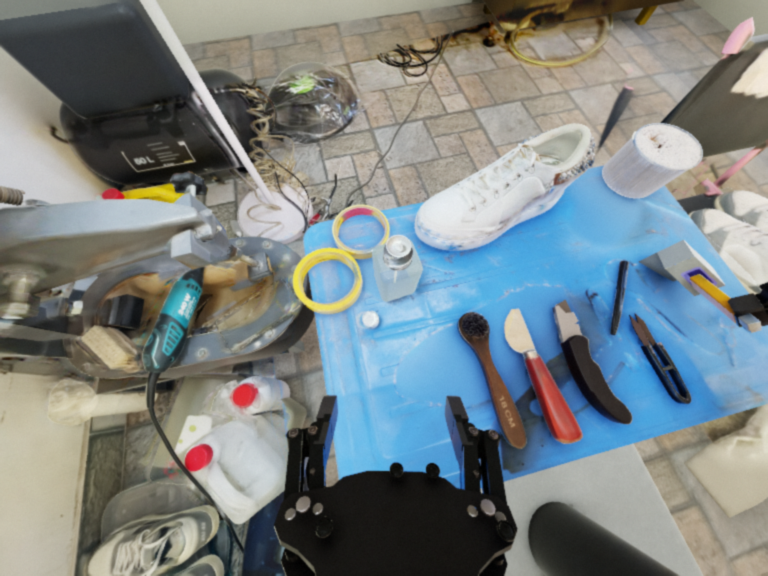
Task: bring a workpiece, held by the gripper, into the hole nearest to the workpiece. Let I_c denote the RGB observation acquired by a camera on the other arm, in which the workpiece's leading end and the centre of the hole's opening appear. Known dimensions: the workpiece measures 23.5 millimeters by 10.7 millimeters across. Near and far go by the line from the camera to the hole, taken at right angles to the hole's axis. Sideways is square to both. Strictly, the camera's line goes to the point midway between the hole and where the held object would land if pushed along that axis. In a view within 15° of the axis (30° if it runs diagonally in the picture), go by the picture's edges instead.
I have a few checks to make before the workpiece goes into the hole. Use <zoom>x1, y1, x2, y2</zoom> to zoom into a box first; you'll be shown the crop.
<zoom>640, 250, 750, 360</zoom>
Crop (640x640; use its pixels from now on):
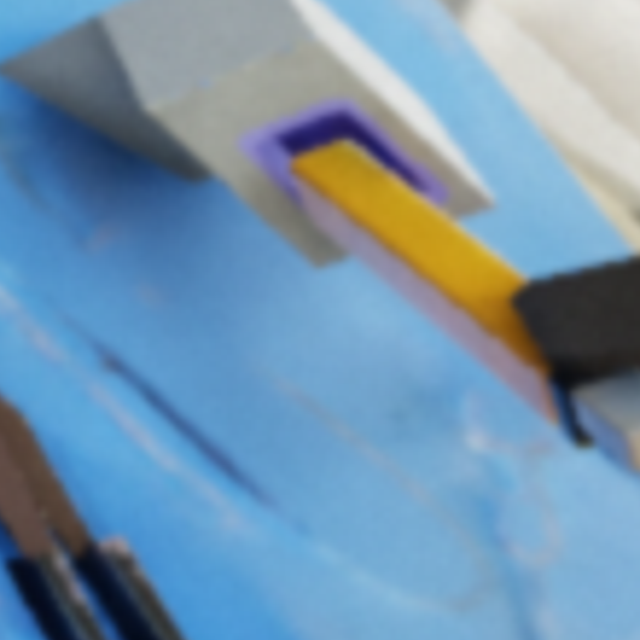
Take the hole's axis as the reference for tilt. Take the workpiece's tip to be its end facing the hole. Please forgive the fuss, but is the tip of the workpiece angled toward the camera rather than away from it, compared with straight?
Yes
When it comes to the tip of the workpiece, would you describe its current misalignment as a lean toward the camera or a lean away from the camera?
Toward
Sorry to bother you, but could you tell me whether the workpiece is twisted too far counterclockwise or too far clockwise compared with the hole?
Clockwise
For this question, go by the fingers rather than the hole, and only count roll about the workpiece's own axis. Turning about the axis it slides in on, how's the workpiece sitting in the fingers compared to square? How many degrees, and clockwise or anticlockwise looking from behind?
7.6 degrees clockwise
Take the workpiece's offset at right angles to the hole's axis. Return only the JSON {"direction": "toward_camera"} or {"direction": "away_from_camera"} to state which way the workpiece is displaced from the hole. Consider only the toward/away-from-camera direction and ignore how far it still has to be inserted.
{"direction": "toward_camera"}
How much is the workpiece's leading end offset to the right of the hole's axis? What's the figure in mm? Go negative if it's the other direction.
-2.8
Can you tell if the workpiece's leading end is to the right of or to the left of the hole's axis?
Left
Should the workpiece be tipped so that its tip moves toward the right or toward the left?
Its tip should move toward the right.
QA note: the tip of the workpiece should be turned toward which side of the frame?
Right
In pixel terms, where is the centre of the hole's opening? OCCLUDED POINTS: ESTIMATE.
(341, 168)
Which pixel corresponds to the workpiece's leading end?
(325, 177)
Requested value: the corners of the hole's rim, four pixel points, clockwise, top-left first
(250, 145), (344, 107), (434, 193), (338, 227)
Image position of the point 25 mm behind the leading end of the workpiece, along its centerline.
(417, 252)
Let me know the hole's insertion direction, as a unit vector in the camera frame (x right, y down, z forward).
[0.47, -0.57, 0.67]
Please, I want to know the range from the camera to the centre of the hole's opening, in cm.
54.1 cm
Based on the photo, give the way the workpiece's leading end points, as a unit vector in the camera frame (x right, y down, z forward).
[0.10, -0.66, 0.74]
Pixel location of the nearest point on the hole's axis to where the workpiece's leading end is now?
(351, 185)
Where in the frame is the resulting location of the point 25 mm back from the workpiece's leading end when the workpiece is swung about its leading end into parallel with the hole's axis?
(363, 241)
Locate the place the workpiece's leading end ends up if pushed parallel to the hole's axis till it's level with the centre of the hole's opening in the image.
(315, 160)
